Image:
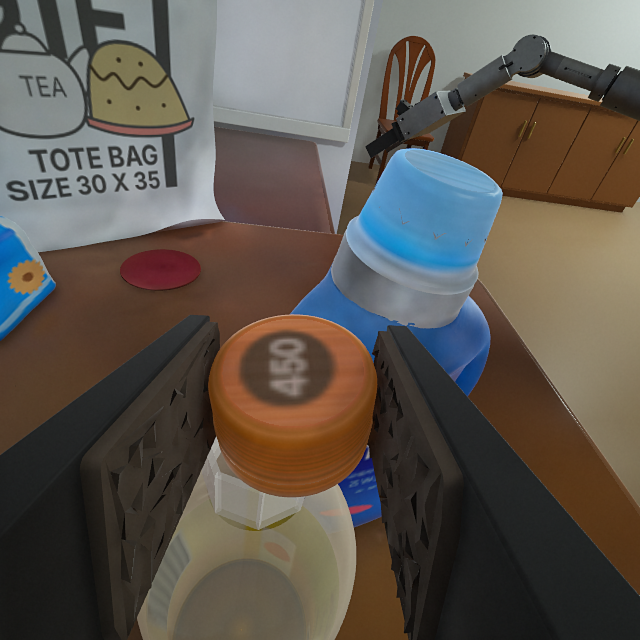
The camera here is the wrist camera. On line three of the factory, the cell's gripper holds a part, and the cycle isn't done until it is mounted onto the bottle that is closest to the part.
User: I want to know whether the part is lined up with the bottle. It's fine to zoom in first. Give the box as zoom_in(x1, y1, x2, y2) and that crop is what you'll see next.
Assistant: zoom_in(130, 240, 420, 530)
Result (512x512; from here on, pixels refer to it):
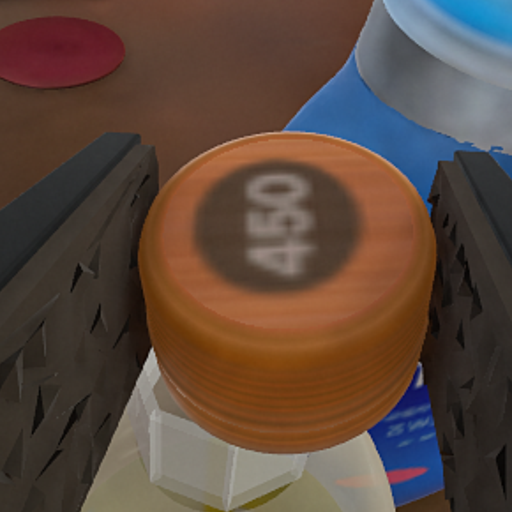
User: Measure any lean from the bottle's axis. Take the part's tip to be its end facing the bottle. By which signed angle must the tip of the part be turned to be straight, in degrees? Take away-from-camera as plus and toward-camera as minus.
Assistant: -4.2°
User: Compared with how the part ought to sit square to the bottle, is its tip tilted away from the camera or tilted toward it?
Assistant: Away from the camera
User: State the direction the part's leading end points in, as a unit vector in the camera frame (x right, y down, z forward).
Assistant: [-0.04, 0.74, 0.67]
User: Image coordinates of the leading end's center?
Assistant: (290, 324)
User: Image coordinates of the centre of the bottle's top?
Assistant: (235, 346)
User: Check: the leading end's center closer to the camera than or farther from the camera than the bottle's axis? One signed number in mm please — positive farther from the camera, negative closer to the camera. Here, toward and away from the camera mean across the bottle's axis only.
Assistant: 0.6
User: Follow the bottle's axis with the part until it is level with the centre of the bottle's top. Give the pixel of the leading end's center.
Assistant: (285, 349)
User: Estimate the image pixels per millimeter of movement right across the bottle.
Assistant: 8.1
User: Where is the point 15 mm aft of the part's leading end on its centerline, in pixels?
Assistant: (289, 245)
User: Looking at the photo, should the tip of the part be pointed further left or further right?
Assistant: It should be pointed further left.
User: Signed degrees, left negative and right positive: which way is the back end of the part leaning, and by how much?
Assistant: -6.5°
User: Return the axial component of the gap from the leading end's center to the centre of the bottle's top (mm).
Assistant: 5.1 mm
